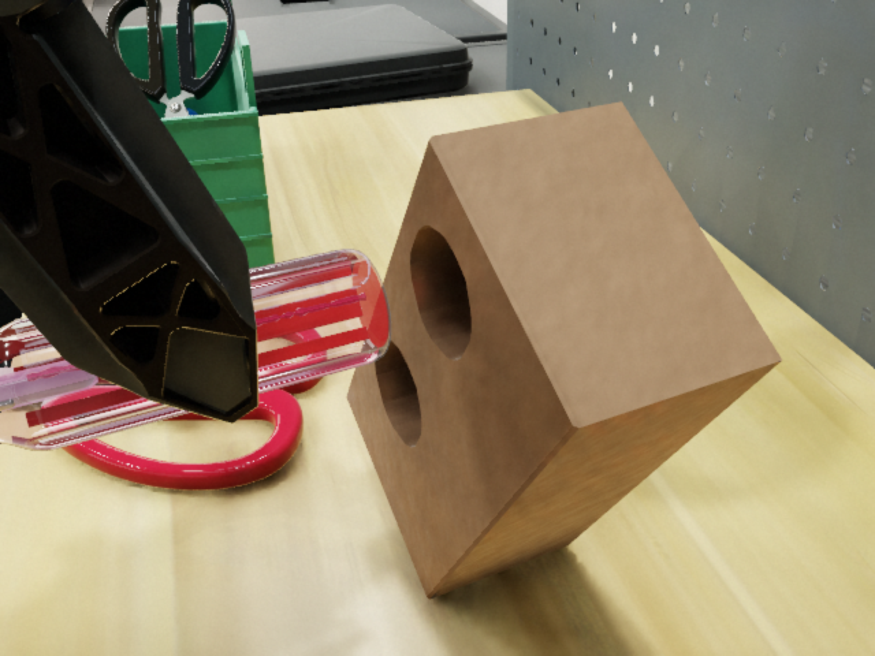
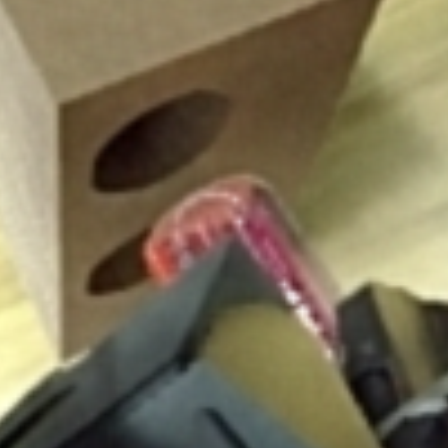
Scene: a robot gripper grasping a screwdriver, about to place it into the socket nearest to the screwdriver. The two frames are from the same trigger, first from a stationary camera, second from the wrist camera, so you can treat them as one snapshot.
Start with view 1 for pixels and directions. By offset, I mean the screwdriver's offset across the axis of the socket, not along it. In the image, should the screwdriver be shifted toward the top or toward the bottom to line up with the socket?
Toward the bottom

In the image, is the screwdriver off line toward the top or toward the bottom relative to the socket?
Toward the top

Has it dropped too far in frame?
No
